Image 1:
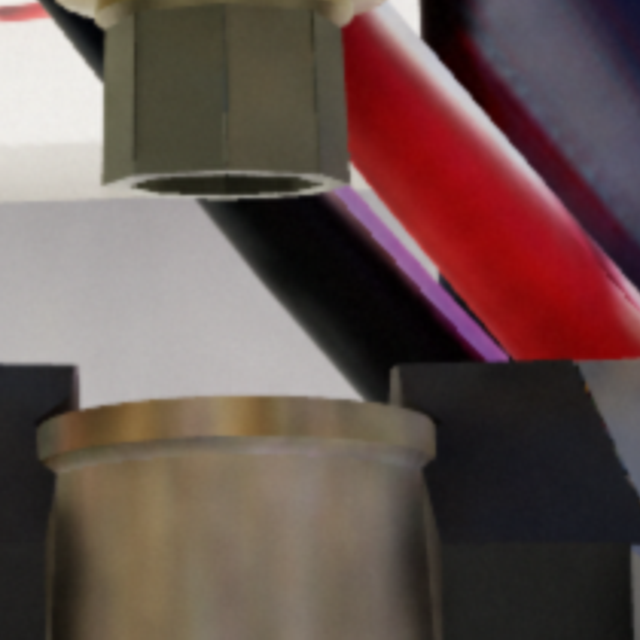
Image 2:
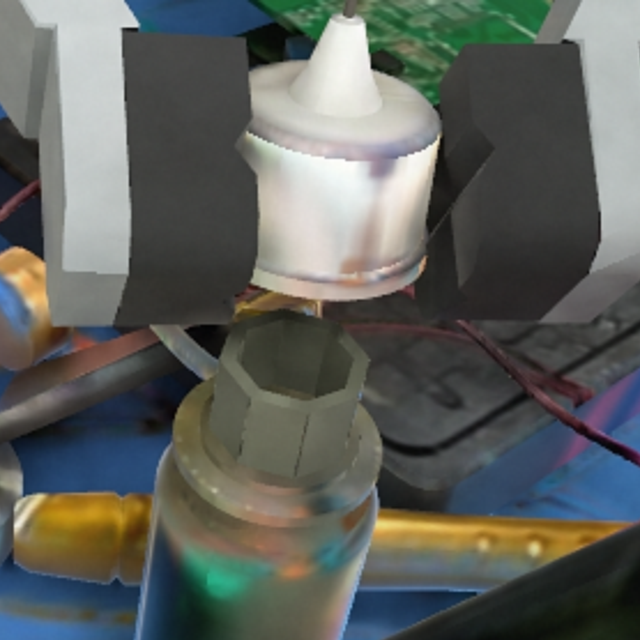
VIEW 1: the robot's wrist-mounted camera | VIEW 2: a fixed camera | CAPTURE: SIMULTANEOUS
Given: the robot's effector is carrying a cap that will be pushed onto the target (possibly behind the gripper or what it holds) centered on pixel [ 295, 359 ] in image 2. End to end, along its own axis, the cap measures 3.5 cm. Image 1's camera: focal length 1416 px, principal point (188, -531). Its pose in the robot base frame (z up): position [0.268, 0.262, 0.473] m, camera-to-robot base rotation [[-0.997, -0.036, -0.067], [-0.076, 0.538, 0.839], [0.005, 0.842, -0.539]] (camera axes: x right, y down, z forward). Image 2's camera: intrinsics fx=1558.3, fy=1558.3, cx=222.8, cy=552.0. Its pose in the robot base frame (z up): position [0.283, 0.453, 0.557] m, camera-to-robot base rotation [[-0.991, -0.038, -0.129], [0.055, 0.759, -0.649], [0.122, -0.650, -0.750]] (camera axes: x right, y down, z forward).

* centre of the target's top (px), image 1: (226, 185)
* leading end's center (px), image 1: (235, 431)
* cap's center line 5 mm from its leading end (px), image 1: (238, 557)
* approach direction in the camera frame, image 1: [-0.01, -0.84, 0.54]
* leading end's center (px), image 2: (313, 240)
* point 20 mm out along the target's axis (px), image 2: (334, 173)
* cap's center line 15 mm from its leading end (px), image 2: (339, 71)
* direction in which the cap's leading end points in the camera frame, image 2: [-0.10, 0.76, 0.64]
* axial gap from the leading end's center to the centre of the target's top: 11 mm
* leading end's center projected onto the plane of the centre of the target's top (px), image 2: (292, 339)
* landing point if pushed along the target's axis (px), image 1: (230, 180)
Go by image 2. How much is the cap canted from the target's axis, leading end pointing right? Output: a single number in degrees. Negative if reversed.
3
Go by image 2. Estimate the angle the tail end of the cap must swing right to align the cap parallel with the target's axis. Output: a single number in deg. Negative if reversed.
3
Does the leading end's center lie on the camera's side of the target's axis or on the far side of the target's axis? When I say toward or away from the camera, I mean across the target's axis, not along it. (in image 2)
far side
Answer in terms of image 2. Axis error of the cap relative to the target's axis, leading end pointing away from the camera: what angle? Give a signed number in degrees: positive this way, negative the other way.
-9
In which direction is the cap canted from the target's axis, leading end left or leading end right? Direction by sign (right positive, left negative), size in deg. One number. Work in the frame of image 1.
0
